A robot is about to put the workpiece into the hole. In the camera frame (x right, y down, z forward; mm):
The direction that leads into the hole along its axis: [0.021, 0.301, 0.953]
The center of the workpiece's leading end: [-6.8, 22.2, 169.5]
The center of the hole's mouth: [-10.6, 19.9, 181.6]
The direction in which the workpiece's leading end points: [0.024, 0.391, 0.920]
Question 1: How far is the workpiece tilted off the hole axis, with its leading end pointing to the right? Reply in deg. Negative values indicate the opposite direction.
0

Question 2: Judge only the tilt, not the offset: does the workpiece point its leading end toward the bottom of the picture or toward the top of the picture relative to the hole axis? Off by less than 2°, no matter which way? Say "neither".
down

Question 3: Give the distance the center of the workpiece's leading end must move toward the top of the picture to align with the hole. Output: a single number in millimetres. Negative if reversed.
6

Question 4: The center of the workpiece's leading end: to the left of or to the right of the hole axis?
right
